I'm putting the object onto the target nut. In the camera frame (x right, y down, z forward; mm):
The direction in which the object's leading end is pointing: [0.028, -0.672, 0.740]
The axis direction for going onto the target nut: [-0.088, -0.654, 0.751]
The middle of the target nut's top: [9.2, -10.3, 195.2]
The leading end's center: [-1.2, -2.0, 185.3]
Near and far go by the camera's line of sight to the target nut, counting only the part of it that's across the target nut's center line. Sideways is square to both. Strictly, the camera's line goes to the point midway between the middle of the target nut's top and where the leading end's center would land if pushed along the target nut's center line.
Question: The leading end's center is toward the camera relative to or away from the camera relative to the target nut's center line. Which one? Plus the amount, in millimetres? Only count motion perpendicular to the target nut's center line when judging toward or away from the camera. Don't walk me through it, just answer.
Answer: Toward, 1.8 mm
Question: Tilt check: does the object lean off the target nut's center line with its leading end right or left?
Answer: Right
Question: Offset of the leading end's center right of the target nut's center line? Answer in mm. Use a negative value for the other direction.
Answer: -11.4
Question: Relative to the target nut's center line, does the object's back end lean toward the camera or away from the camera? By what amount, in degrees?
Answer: Away, 0.3°
